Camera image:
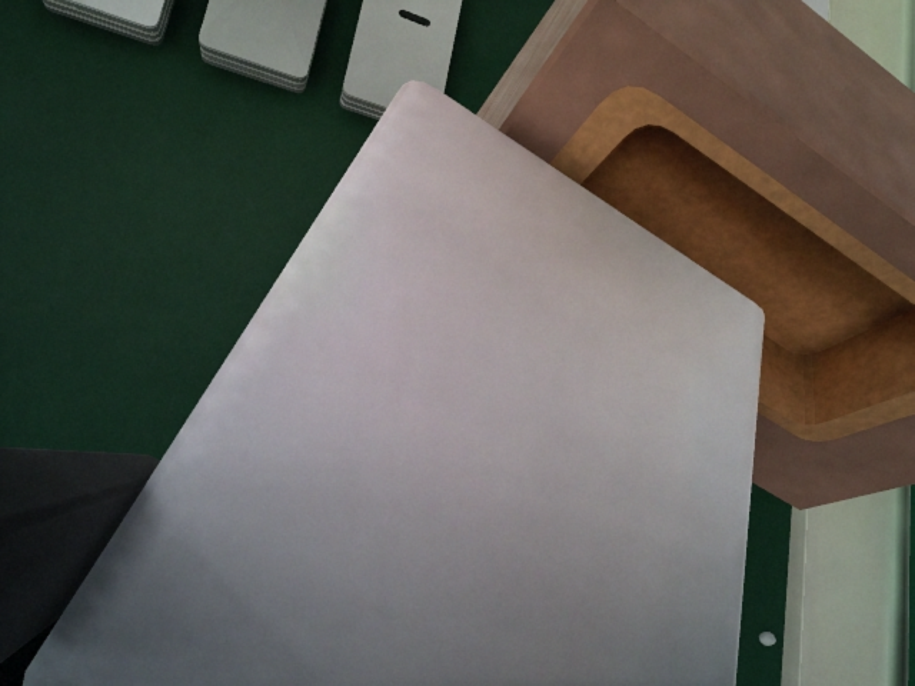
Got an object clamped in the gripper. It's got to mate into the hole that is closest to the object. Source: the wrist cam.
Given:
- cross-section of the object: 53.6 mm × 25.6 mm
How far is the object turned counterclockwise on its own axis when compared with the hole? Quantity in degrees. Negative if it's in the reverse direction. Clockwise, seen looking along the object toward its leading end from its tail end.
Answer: -0.7
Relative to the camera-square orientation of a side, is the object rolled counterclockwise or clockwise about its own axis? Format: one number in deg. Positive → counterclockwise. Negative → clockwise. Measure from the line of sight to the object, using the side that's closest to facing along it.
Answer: -21.0
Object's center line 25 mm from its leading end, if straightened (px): (499, 408)
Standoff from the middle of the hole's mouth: 1.3 mm
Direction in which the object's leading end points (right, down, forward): [0.32, -0.80, 0.51]
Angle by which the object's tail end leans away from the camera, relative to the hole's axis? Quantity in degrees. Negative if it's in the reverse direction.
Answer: +3.6
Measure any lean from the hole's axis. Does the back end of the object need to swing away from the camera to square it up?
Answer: No
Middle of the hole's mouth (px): (741, 303)
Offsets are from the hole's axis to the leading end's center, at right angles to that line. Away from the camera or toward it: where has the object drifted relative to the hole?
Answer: Toward it
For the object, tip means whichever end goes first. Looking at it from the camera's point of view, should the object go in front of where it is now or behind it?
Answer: behind
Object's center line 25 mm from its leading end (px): (493, 414)
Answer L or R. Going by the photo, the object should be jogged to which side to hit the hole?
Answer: R
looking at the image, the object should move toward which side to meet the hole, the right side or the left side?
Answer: the right side
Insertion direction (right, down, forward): [0.30, -0.76, 0.57]
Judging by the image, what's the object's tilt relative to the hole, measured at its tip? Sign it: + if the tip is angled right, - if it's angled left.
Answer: 1.8°
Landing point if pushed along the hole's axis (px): (549, 248)
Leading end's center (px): (547, 255)
